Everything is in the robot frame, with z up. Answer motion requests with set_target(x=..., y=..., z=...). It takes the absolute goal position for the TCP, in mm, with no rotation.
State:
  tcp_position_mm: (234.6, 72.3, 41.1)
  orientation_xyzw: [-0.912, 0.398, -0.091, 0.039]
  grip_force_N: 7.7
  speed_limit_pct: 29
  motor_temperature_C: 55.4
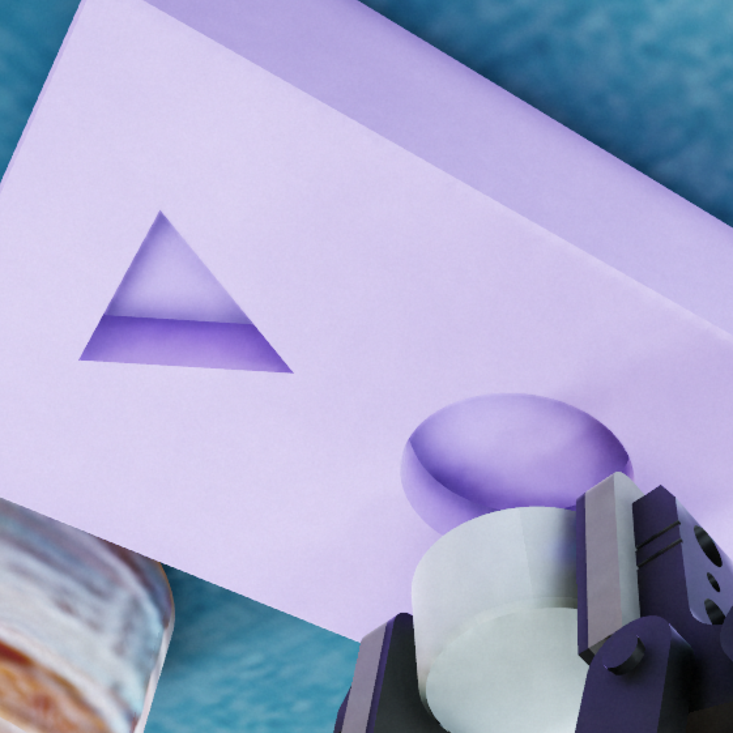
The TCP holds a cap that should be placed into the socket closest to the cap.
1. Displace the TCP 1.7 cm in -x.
set_target(x=217.6, y=72.3, z=41.1)
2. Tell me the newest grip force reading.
7.7 N
